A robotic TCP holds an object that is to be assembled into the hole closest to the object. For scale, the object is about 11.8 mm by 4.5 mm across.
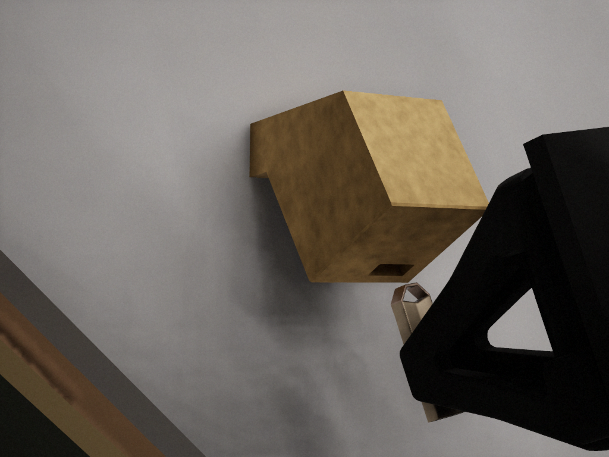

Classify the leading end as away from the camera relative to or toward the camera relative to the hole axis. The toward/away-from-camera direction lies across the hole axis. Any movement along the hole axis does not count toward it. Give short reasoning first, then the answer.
Leading end at [405, 285], hole at [391, 270]
Gap along the axis ≈ 5.2 mm
Pushed straight in, it lands at [399, 269]
Its miss has a component of 2.5 px away from the camera
Scale that way ≈ 1.42 px/mm
Offset = 2.5 / 1.42 = 1.8 mm
So: away

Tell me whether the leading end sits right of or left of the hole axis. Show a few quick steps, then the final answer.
Leading end at [405, 285], hole at [391, 270]
Gap along the axis ≈ 5.2 mm
Pushed straight in, it lands at [399, 269]
Its miss has a component of 7.4 px right
Scale that way ≈ 3.64 px/mm
Offset = 7.4 / 3.64 = 2.0 mm
So: right

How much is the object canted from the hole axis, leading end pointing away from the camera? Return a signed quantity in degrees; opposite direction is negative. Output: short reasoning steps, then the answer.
If it were straight, the object would be seen about 68° from end-on
It's seen about 84° from end-on
Its rear end leans 84 - 68 = 16° away from the camera, so its leading end points toward the camera
So: -16
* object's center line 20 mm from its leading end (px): [427, 355]
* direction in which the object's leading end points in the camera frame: [-0.29, -0.94, 0.15]
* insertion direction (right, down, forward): [-0.33, -0.84, 0.43]
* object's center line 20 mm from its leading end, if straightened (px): [432, 348]
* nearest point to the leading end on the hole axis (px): [398, 286]
